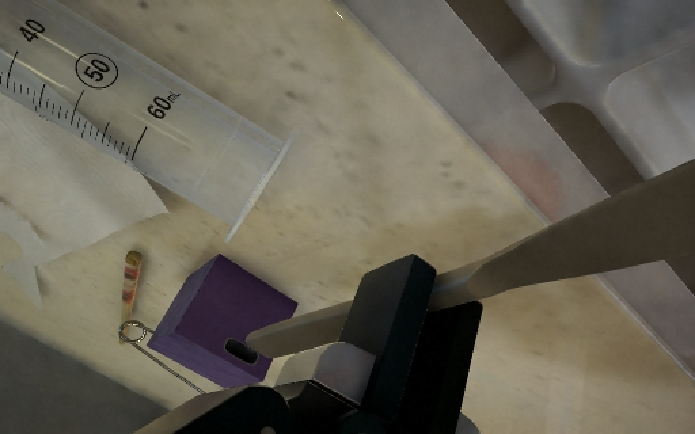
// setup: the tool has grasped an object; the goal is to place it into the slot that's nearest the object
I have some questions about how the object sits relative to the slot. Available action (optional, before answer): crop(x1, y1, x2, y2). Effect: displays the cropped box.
crop(200, 280, 350, 430)
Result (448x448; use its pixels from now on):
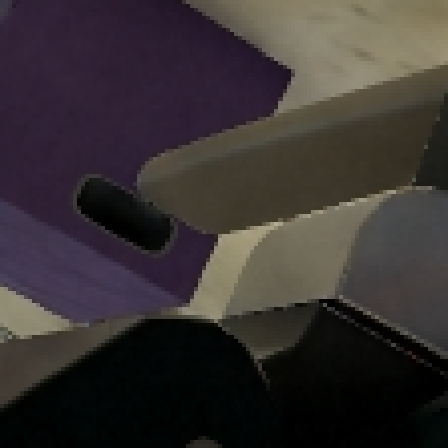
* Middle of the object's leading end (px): (176, 200)
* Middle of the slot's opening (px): (125, 215)
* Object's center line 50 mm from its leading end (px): (366, 142)
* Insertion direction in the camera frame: [-0.54, 0.31, 0.78]
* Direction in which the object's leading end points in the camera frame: [-0.54, 0.32, 0.78]
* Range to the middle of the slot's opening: 24.5 cm
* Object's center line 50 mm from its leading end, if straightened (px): (368, 143)
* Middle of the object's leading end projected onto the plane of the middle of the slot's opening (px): (90, 225)
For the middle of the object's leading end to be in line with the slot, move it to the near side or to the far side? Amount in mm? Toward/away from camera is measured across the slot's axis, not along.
Far side, 5.5 mm
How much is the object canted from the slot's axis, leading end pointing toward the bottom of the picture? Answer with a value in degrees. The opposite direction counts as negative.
0
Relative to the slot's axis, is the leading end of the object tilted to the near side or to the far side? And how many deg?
0°
